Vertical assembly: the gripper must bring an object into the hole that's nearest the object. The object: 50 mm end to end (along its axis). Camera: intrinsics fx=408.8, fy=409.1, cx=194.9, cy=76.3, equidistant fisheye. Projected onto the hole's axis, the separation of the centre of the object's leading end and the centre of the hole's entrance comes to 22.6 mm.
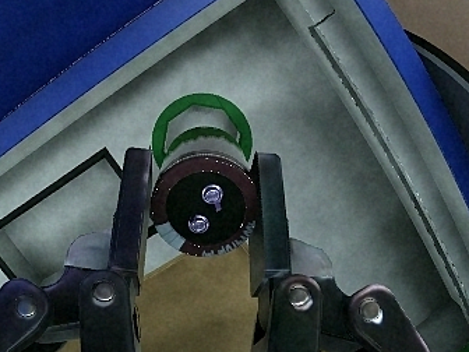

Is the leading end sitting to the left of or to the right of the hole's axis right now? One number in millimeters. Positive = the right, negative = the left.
1
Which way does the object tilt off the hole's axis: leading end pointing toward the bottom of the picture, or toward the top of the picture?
Up
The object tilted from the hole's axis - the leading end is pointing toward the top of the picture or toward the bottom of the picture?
Up
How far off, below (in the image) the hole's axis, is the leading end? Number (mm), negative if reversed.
4
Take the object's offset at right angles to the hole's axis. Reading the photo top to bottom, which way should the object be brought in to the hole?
Toward the top
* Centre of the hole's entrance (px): (201, 143)
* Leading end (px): (204, 164)
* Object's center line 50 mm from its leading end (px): (205, 215)
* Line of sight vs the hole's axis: 11 deg
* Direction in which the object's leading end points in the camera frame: [0.02, -0.06, 1.00]
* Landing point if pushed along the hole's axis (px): (203, 152)
